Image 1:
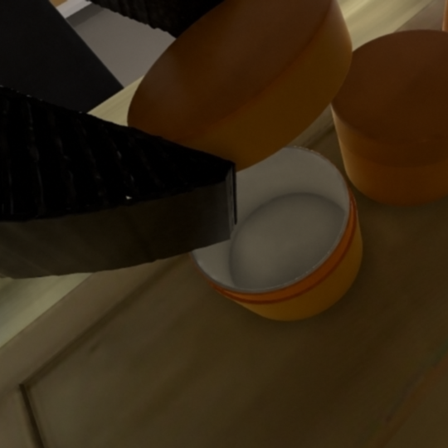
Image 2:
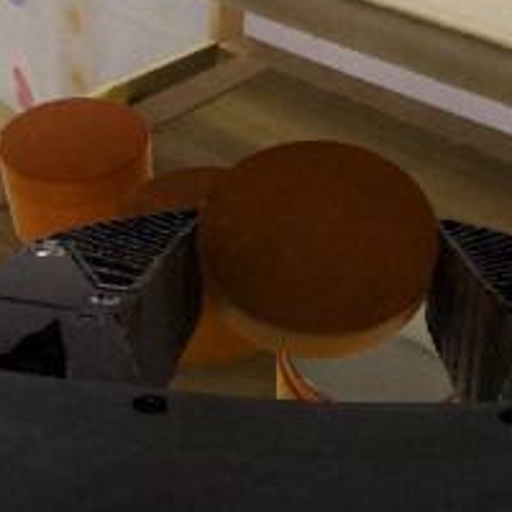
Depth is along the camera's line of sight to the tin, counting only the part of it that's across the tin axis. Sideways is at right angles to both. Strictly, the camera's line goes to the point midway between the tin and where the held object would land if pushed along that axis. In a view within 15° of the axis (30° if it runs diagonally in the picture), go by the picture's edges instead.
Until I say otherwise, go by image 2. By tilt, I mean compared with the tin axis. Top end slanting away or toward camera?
toward
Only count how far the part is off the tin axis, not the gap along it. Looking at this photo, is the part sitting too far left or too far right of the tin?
It's sitting too far left.
